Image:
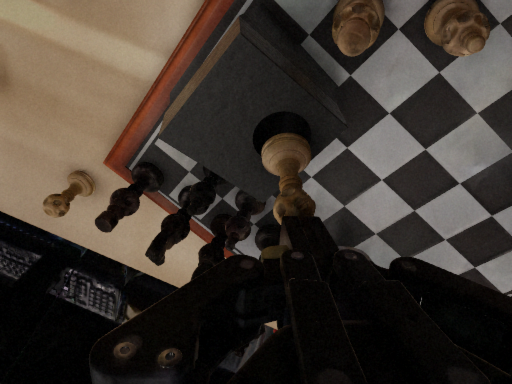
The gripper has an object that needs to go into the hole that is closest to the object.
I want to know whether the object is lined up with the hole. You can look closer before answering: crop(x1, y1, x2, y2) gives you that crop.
crop(190, 80, 370, 260)
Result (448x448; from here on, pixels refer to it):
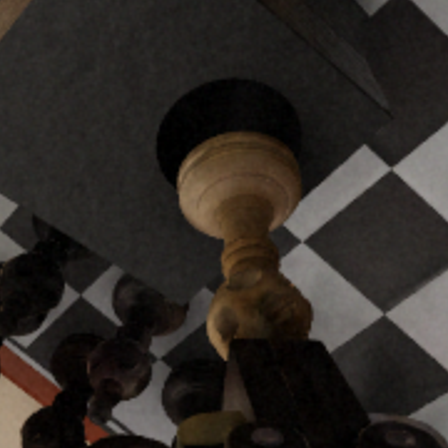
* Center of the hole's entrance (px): x=229, y=145
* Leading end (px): x=237, y=176
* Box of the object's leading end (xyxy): [177, 129, 297, 218]
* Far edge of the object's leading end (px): x=246, y=217
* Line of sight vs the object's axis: 43°
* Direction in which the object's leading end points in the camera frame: [-0.04, -0.75, 0.66]
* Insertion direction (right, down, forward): [-0.06, -0.64, 0.77]
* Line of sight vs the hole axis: 32°
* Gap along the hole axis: 2.6 mm
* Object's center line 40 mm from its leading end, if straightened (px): x=261, y=286
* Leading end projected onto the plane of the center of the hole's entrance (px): x=236, y=170
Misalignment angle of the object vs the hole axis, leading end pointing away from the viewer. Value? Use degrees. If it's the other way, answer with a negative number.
-9
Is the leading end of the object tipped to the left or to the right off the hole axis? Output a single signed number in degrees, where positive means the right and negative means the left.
3
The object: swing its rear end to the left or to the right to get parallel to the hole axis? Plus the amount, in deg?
Right, 3°
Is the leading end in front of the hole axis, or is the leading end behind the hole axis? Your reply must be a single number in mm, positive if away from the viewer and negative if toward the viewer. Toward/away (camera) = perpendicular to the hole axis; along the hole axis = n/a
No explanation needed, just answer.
7.1
